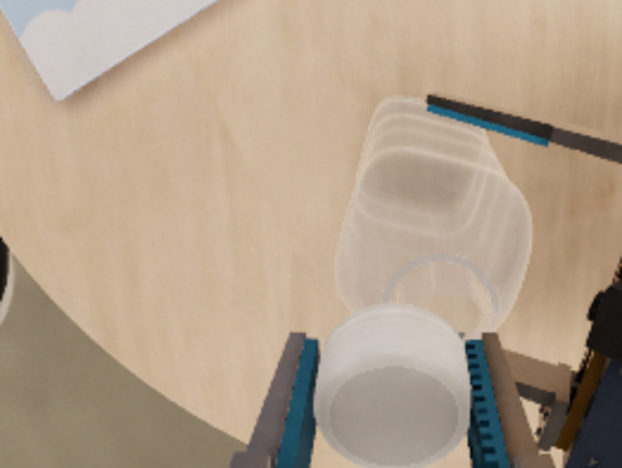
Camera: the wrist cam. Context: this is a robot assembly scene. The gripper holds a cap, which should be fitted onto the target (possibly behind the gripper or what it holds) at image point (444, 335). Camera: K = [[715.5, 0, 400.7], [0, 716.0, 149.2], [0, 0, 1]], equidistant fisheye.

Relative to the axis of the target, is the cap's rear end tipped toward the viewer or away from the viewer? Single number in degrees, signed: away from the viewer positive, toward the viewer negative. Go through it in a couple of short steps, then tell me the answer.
If it were straight, the cap would be seen about 29° from end-on
It's seen about 34° from end-on
Its rear end leans 34 - 29 = 5° away from the viewer, so its leading end points toward the viewer
=> 5
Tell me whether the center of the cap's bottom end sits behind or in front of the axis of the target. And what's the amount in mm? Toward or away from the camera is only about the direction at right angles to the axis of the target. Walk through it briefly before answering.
Leading end at (393, 360), target at (444, 335)
Gap along the axis ≈ 21.3 mm
Pushed straight on, it lands at (394, 319)
Its miss has a component of 18.8 px toward the viewer
Scale that way ≈ 3.47 px/mm
Offset = 18.8 / 3.47 = 5.4 mm
=> 5.4 mm in front
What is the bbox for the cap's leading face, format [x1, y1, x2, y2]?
[324, 300, 463, 414]
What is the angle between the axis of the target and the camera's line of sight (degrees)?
27
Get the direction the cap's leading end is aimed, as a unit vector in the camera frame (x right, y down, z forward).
[-0.01, -0.29, 0.96]
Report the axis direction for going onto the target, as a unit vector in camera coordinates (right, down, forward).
[0.00, -0.21, 0.98]
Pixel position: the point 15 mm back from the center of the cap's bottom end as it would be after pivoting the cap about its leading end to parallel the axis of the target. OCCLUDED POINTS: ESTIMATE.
(393, 394)
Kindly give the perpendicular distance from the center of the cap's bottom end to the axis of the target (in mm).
13.7
